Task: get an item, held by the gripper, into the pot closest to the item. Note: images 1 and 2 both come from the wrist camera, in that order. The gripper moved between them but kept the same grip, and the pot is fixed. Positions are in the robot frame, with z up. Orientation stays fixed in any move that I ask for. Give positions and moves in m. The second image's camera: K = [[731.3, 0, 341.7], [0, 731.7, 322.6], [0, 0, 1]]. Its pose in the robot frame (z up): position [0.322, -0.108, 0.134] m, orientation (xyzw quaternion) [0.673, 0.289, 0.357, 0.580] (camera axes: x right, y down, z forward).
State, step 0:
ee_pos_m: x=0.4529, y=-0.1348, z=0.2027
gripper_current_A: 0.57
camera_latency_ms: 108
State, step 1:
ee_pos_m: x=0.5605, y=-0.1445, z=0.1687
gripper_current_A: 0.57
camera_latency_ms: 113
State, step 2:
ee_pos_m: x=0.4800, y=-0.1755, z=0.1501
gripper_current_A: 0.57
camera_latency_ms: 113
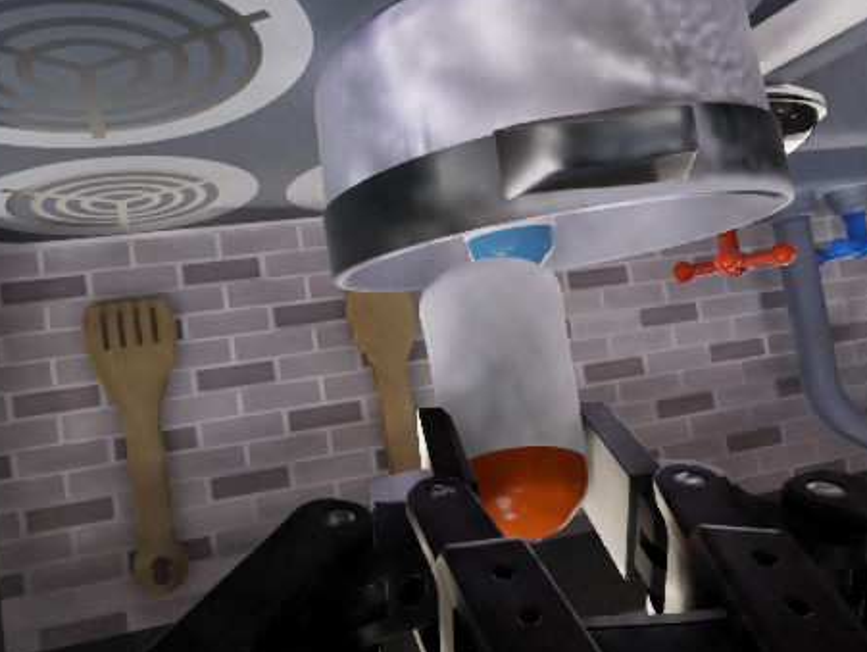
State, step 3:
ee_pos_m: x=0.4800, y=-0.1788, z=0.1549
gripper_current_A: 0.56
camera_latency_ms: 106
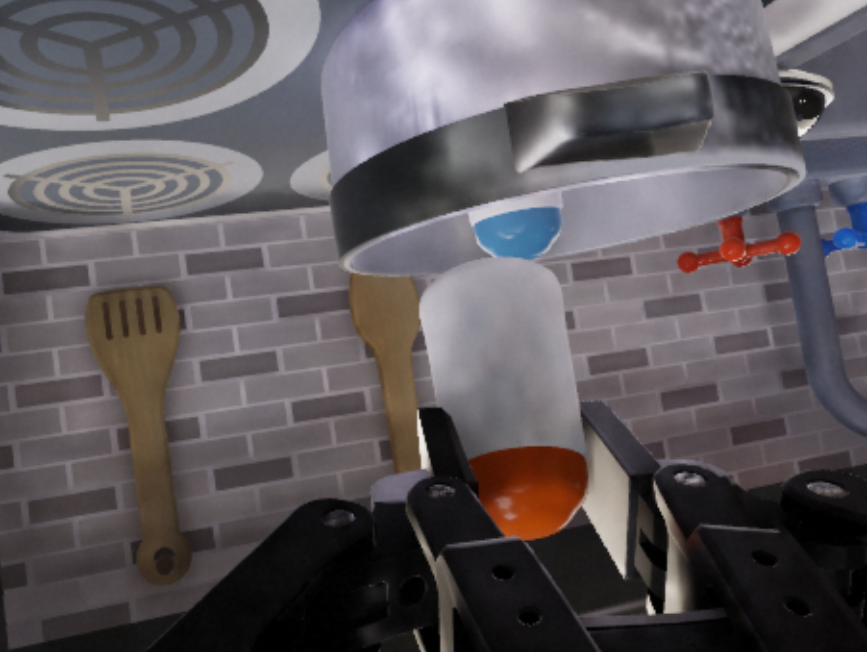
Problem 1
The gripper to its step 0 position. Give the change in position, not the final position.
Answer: x=-0.0271, y=0.0440, z=0.0478
